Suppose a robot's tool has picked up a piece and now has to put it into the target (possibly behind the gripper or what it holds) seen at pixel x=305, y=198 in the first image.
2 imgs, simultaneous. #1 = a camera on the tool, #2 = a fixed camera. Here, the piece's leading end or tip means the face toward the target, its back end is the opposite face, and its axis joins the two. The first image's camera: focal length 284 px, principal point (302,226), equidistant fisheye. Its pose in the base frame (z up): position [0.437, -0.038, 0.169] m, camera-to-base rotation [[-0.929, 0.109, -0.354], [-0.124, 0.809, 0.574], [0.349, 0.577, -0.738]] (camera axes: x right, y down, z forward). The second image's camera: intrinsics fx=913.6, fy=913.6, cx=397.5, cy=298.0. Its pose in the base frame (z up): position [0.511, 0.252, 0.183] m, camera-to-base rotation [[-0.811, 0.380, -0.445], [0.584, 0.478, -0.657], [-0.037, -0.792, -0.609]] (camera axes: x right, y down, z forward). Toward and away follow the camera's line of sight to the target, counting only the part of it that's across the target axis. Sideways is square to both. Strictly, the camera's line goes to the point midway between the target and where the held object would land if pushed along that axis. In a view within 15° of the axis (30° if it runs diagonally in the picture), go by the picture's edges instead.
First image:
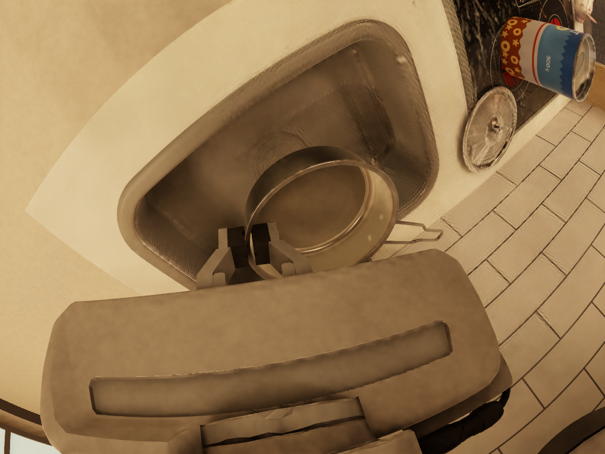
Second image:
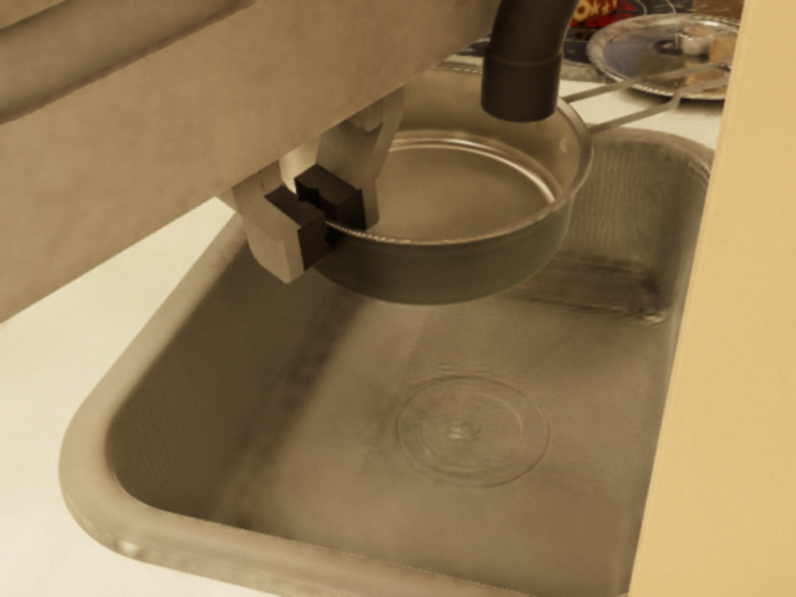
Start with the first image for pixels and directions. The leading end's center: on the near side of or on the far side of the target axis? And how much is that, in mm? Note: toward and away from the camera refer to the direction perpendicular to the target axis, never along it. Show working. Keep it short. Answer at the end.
The first image: leading end at (311,204), target at (305,198)
The second image: leading end at (427,218), target at (457,278)
Let g be the gap along the axis, d the offset away from the first image's camera, and s the offset to the right in the first image
s ≈ 0.3 mm
In the first image it looks 5.4 mm out along the axis: 0.61 g + 0.79 d = 5.4
In the second image it looks 19.0 mm out along the axis: 0.81 g - 0.14 d + 0.58 s = 19.0
Solving: g = 21.5 mm, d = -9.8 mm
Answer: 9.8 mm to the near side
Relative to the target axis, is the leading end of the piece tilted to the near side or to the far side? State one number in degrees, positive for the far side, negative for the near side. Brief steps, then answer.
If it were straight, the piece would be seen about 40° from end-on
It's seen about 42° from end-on
Its back end leans 42 - 40 = 2° to the far side, so its leading end points to the near side
Answer: -2
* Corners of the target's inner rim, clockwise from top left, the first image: (112,223), (389,21), (438,185), (250,318)
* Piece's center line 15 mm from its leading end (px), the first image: (319,218)
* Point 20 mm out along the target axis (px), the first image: (316,212)
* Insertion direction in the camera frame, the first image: [-0.35, -0.58, 0.74]
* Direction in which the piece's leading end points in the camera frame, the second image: [0.02, 0.73, 0.68]
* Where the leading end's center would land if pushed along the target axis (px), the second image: (428,273)
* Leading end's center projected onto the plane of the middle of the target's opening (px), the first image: (299,188)
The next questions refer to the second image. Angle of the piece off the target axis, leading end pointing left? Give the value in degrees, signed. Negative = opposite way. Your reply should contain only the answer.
1
